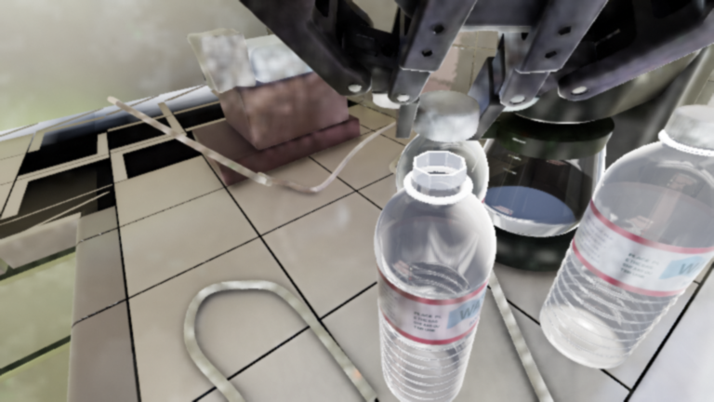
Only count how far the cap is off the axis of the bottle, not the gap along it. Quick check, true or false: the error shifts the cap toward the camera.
False
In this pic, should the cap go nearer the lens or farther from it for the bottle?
Nearer
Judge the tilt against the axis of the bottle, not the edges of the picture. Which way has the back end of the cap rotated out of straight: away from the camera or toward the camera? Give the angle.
Toward the camera, 4°
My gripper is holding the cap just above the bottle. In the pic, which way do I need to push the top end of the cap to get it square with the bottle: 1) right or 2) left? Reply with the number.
2
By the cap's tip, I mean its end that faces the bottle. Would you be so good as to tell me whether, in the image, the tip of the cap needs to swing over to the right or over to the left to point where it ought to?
It needs to swing 5° over to the right.
